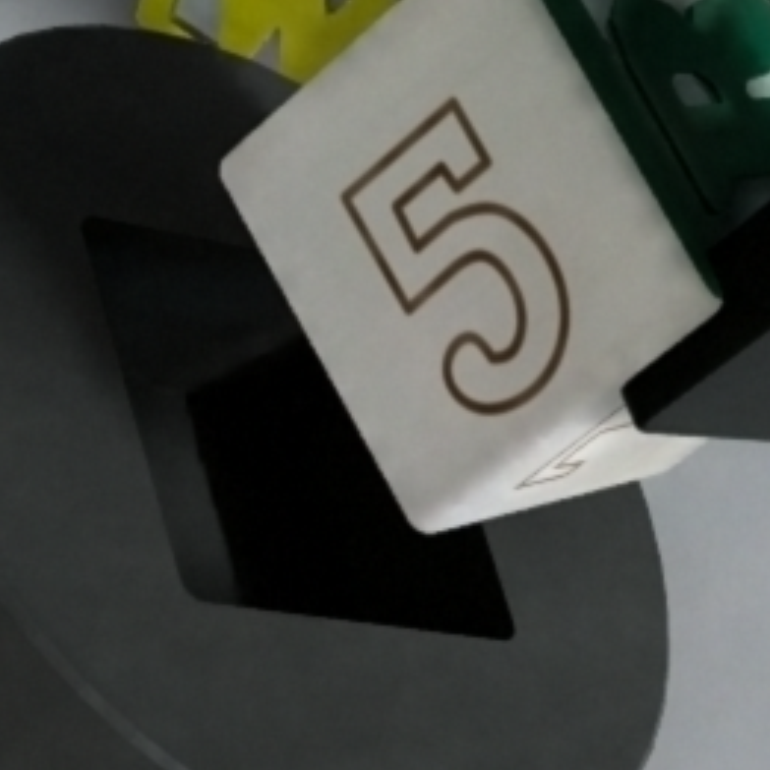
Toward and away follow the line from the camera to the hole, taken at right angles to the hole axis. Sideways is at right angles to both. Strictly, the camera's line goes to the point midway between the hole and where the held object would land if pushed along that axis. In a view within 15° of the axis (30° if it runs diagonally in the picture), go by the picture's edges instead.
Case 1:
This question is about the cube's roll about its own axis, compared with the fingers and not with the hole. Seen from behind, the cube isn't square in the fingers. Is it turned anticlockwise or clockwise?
anticlockwise
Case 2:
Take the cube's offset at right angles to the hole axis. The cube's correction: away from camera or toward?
Toward the camera.
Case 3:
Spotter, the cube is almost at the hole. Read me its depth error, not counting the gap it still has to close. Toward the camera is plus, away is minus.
-3.3 mm
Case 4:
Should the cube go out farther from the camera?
No
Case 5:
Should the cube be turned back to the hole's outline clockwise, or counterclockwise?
clockwise
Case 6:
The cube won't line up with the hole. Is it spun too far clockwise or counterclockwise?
It's spun 18° too far counterclockwise.
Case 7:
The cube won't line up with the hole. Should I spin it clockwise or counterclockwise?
Spin it 18° clockwise.
